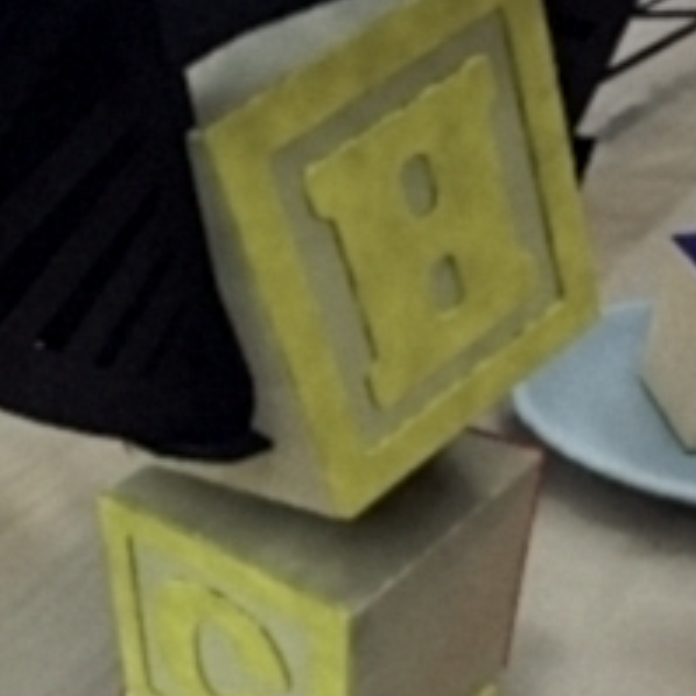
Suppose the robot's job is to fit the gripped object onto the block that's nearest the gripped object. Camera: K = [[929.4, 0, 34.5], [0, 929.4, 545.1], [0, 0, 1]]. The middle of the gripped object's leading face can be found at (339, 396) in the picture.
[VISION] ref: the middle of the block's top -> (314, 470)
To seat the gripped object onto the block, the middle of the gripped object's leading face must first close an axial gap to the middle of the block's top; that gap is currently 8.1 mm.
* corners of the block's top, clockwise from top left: (100, 491), (291, 371), (544, 448), (348, 613)
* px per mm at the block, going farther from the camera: 5.7
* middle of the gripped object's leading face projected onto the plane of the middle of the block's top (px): (336, 471)

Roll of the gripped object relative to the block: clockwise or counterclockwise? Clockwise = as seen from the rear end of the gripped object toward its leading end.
clockwise

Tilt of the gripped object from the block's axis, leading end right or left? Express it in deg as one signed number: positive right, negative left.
18

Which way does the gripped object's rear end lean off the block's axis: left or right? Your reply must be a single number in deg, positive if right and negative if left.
-18

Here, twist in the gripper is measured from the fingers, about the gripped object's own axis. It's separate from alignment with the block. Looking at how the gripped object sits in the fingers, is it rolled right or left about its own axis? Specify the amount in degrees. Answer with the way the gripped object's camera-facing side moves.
0 deg

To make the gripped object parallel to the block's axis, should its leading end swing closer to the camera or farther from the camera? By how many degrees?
farther, 3 deg

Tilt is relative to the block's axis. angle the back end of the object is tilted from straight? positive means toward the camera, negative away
-3°
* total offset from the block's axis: 2.0 mm
